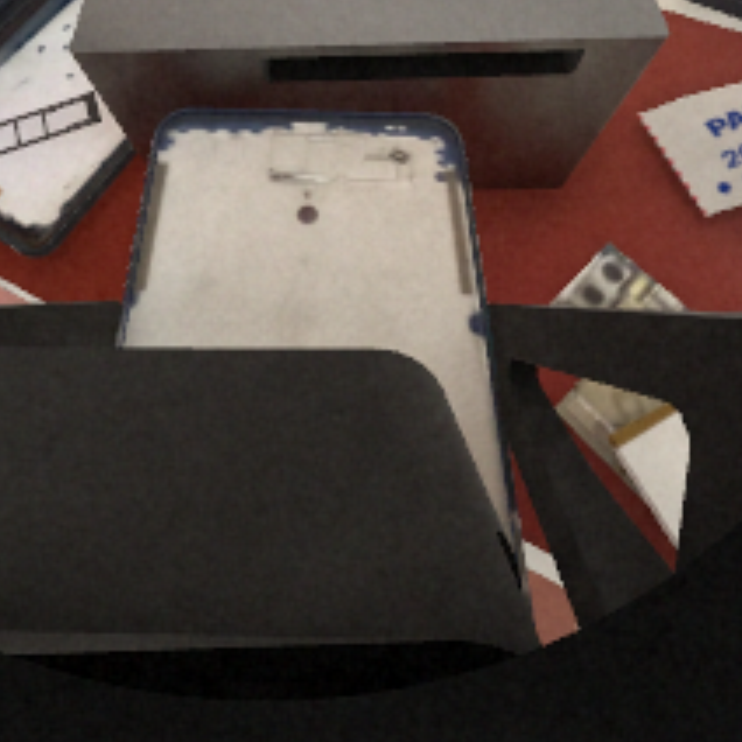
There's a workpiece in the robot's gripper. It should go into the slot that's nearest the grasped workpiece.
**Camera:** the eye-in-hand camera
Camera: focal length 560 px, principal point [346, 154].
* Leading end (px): [311, 117]
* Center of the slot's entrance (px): [420, 66]
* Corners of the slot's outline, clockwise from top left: [259, 58], [586, 49], [572, 74], [265, 82]
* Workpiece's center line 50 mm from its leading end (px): [308, 309]
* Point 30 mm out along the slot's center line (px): [432, 173]
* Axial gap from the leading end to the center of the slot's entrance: 6 mm
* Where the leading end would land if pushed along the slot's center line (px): [311, 98]
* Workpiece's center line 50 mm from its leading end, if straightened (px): [309, 310]

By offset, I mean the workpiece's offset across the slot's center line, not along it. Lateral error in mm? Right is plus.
-28 mm

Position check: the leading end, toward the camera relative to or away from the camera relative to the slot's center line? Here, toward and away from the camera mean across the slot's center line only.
Away

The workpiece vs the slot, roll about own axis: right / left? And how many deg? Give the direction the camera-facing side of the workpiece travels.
Right, 5°

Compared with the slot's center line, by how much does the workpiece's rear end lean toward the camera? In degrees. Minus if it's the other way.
1
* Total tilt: 1°
